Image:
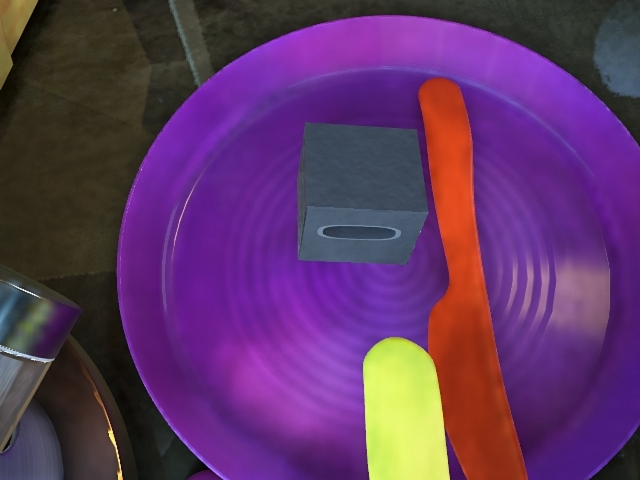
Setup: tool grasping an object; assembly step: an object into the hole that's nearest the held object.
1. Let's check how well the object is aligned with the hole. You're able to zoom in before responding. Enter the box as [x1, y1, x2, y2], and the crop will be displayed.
[170, 130, 520, 480]
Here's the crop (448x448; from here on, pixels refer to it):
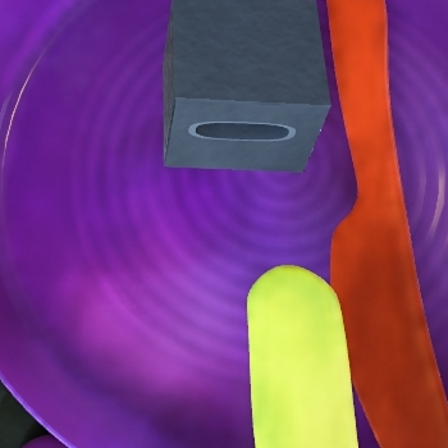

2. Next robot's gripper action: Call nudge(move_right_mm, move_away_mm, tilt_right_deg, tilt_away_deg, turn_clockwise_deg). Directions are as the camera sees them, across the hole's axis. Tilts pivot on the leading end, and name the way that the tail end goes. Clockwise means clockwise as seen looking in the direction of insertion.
nudge(-7.1, -4.4, -2, -3, 0)

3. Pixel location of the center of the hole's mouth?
[242, 131]

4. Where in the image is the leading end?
[286, 266]

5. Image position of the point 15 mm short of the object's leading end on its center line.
[295, 336]

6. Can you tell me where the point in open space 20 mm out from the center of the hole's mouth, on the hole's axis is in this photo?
[247, 209]

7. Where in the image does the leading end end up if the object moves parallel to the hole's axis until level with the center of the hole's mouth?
[274, 140]
